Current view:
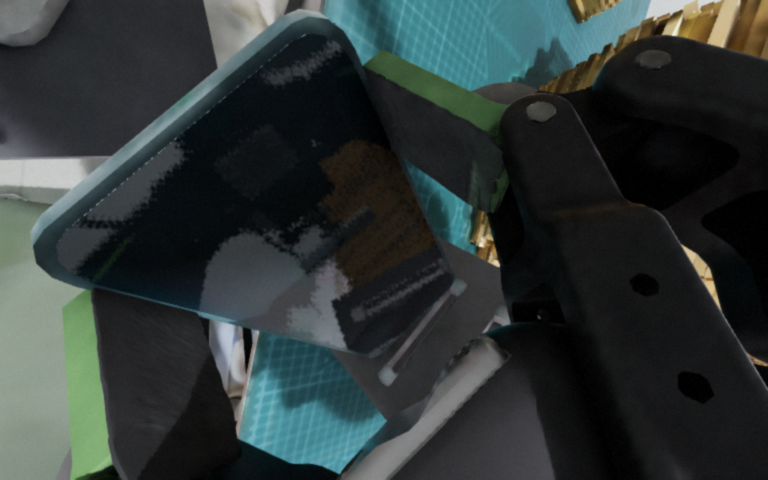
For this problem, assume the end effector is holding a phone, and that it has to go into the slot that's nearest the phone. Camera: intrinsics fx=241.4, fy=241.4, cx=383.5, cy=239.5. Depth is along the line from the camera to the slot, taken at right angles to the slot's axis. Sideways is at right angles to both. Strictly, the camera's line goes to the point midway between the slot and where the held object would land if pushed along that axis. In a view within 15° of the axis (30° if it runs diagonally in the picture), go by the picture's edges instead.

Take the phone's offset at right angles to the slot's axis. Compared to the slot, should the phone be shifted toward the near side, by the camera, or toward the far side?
Toward the near side, 2.6 mm.

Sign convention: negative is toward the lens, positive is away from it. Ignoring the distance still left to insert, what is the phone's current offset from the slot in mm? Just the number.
2.6

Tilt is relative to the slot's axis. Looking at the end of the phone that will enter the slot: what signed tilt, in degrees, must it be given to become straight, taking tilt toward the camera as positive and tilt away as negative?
4°

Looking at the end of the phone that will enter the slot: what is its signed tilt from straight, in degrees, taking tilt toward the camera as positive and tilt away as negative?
-4°

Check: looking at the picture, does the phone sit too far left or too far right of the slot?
Too far left

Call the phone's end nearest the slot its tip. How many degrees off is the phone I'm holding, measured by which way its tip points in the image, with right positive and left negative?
8°

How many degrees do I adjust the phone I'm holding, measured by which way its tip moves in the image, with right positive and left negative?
-8°

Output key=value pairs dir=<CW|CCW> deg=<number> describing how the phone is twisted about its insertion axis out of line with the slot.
dir=CW deg=11

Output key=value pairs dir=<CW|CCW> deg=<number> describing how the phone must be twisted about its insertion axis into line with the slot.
dir=CCW deg=11

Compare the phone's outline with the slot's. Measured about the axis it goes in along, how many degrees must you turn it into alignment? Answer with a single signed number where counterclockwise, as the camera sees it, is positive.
+11 degrees
